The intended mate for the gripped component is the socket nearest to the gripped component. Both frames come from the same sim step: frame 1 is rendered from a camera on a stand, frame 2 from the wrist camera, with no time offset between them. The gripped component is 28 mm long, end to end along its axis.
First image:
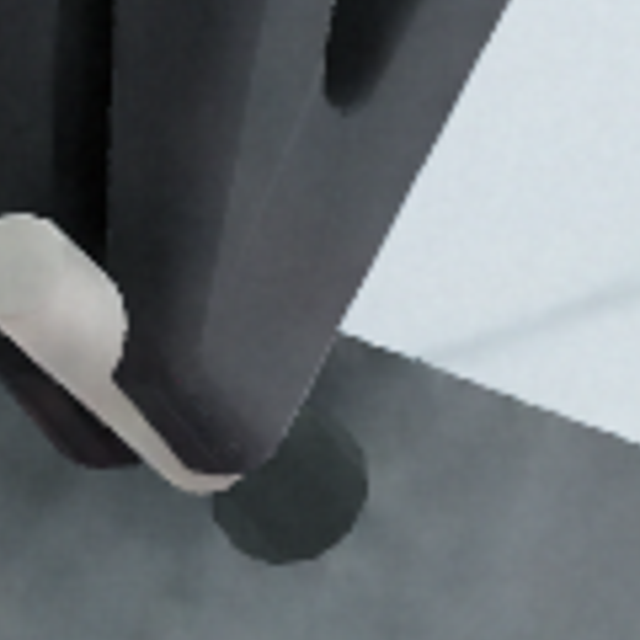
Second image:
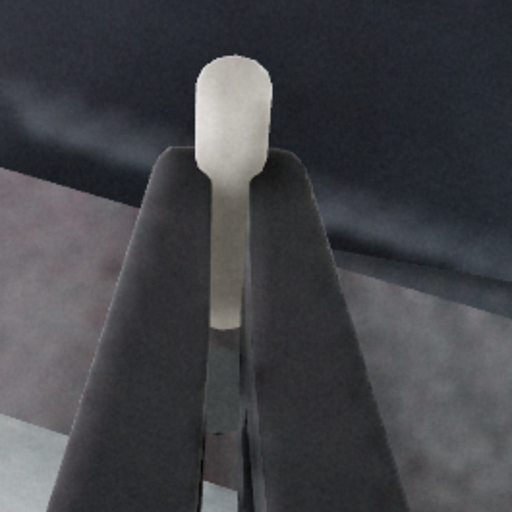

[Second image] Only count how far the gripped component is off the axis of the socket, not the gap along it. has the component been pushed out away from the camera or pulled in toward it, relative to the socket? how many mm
pushed out away from the camera, 1.6 mm
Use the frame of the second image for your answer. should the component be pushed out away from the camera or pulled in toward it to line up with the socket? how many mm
pulled in toward the camera, 1.6 mm
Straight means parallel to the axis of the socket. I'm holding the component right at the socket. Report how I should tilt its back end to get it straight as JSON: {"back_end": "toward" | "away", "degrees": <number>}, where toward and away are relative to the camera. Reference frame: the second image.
{"back_end": "toward", "degrees": 2}
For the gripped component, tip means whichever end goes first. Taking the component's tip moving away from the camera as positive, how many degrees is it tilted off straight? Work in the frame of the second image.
-2°
